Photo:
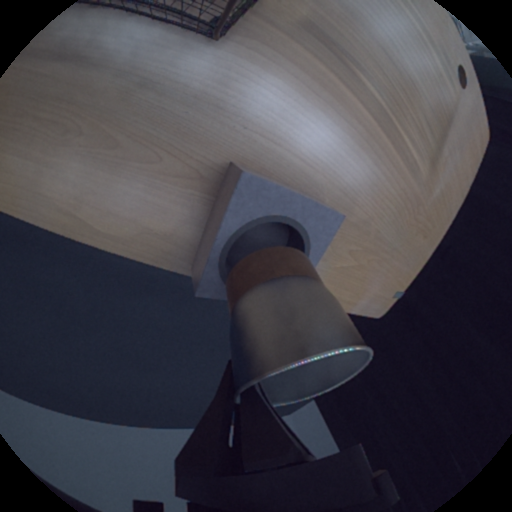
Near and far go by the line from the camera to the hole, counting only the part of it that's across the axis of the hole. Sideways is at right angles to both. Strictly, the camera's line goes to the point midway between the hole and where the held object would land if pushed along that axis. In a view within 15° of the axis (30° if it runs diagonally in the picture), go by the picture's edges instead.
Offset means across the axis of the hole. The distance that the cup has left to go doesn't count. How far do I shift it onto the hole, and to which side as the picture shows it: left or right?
7 mm to the right
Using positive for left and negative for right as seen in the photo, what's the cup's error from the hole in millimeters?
+7 mm
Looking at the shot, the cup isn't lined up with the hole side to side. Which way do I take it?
Right
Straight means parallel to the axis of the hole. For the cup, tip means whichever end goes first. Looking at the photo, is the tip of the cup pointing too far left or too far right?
It's pointing too far right.
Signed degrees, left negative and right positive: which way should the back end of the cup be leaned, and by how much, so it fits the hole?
+7°
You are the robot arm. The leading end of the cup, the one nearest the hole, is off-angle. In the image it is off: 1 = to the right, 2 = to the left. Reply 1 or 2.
1
